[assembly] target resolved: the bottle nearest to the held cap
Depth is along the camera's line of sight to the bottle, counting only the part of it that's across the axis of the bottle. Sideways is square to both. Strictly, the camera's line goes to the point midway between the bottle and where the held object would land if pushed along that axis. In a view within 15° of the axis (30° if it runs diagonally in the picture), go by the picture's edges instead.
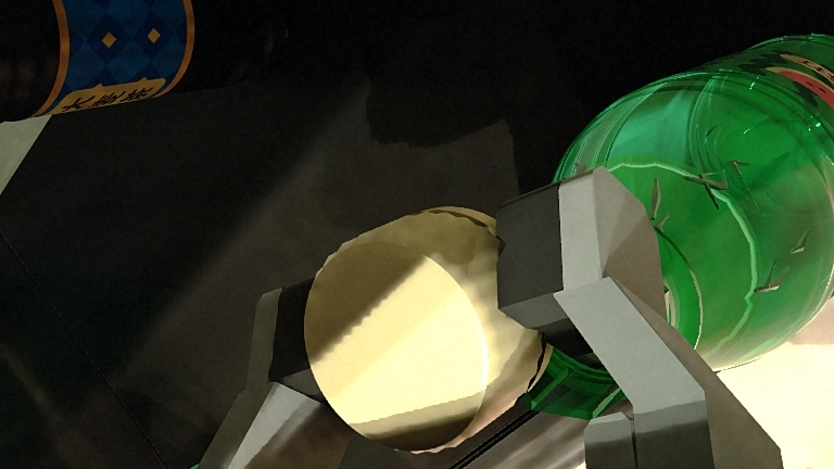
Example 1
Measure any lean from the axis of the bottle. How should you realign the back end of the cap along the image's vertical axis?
Tilt it down
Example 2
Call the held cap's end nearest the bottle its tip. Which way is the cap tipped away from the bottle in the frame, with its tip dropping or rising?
dropping
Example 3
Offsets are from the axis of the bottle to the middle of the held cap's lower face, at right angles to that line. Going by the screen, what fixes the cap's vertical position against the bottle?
Bring it lower
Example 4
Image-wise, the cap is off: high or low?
High
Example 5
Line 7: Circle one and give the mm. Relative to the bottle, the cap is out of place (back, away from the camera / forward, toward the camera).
Back, away from the camera, 5 mm
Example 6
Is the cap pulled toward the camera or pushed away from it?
pushed
